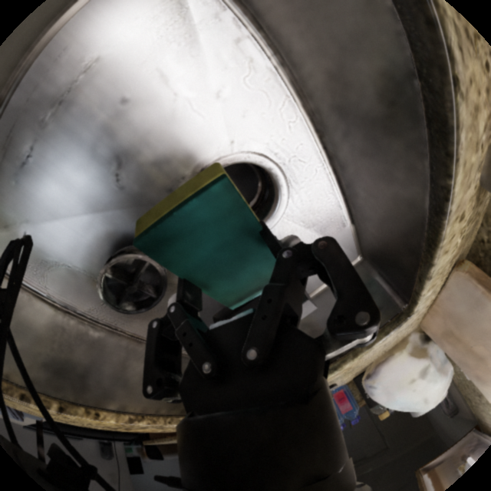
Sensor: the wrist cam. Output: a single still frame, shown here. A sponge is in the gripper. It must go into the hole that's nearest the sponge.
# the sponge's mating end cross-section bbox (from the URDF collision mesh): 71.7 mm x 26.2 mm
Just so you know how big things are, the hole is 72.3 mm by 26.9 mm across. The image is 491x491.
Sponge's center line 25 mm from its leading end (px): (247, 273)
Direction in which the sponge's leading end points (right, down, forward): [0.45, 0.52, 0.73]
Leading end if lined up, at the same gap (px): (236, 307)
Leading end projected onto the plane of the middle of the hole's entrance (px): (261, 286)

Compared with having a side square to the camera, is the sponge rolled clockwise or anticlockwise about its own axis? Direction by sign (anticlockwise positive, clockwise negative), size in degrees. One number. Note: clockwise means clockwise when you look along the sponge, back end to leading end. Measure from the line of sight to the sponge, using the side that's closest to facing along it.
-19

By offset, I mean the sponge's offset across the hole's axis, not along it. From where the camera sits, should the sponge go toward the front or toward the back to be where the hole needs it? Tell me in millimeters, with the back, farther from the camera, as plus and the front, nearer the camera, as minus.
+9.2 mm

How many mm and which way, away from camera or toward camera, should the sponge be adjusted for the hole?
9.2 mm away from the camera.

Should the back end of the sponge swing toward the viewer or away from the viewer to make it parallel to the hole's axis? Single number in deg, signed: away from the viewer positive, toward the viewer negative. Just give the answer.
7

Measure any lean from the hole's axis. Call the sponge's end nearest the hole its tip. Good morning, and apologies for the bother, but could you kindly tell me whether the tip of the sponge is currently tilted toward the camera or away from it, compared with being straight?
Away
